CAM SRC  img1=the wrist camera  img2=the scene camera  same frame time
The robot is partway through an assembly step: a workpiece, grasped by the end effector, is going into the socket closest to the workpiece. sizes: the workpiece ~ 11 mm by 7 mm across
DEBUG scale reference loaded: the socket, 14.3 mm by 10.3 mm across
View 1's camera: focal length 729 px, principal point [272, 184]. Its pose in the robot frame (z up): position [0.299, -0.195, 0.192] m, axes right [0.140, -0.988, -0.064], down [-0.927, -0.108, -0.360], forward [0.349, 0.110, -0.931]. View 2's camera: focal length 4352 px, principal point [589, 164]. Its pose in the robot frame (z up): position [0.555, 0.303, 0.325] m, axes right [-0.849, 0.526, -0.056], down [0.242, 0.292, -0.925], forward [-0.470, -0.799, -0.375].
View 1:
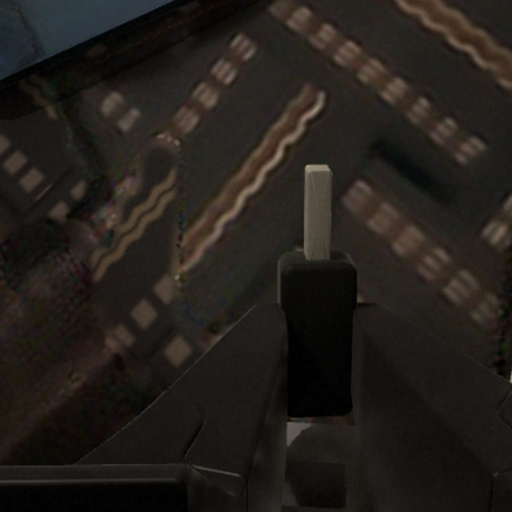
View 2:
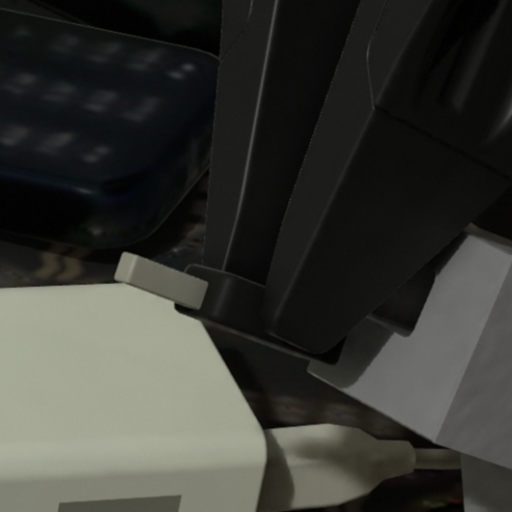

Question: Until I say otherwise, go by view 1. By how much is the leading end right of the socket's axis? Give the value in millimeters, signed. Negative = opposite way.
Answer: 2.4
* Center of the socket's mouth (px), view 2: [395, 290]
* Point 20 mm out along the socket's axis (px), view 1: [299, 349]
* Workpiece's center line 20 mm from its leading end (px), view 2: [219, 299]
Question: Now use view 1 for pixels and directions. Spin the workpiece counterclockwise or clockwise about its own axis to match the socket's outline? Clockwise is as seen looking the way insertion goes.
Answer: Clockwise
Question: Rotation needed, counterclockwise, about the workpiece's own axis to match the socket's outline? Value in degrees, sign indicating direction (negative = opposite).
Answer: -8
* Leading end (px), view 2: [326, 339]
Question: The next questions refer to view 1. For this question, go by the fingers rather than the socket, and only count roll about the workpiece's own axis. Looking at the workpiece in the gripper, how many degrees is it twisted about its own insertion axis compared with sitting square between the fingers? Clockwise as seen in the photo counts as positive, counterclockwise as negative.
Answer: -2°
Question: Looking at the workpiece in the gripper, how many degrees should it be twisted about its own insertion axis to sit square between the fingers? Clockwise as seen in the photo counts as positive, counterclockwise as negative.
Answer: 2°
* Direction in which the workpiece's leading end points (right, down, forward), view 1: [0.00, 0.97, 0.23]
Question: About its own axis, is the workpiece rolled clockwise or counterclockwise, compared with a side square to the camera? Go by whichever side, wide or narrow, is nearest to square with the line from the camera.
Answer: Counterclockwise
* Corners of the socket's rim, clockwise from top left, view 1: [250, 458], [347, 463], [348, 509], [241, 502]
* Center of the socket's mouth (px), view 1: [296, 482]
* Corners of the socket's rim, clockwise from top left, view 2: [380, 242], [438, 271], [409, 340], [352, 309]
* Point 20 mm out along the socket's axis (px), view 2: [288, 251]
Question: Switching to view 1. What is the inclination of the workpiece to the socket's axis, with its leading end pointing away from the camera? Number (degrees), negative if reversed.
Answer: 1
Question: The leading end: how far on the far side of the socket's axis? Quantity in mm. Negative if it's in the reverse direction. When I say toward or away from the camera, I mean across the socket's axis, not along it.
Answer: 9.7
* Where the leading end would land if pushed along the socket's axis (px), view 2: [359, 350]
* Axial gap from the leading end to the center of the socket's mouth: 6.2 mm
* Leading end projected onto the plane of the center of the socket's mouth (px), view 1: [313, 444]
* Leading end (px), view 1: [314, 407]
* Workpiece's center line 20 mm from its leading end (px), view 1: [316, 282]
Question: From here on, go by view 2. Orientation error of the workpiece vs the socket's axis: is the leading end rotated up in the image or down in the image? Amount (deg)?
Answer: 1° down
